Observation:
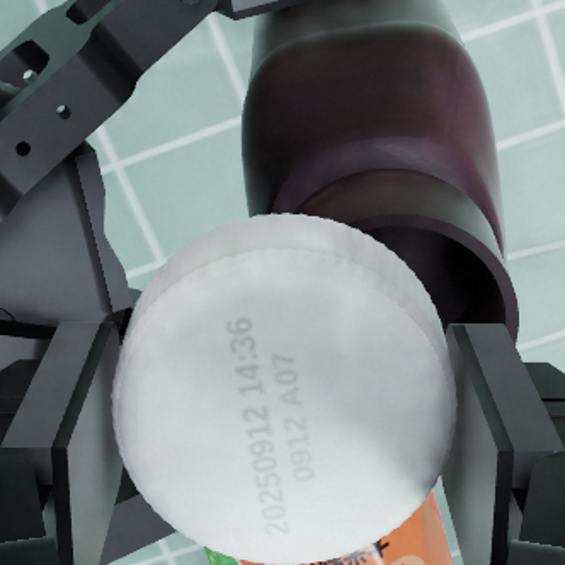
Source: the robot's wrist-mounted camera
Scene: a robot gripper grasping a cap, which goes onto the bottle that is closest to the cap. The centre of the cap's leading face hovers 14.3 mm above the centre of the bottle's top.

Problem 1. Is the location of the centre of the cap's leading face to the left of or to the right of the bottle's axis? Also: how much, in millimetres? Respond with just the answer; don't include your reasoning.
Left, 15.1 mm
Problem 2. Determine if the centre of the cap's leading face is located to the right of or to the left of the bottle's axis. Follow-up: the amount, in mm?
Left, 15.1 mm
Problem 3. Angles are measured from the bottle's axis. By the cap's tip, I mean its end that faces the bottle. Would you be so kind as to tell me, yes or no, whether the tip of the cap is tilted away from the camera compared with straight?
Yes
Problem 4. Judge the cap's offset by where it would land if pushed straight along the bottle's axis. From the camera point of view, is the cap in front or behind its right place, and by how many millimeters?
In front, 3.7 mm
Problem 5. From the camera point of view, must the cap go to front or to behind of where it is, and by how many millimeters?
To behind, 3.7 mm
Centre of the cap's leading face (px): [284, 366]
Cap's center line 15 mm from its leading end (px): [283, 418]
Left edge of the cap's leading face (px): [125, 380]
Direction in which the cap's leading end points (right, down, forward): [0.03, -0.33, 0.94]
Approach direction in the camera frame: [0.02, -0.42, 0.91]
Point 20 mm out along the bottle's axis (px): [407, 403]
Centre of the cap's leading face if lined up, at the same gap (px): [403, 380]
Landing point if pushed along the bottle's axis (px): [283, 315]
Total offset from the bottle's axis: 15.5 mm
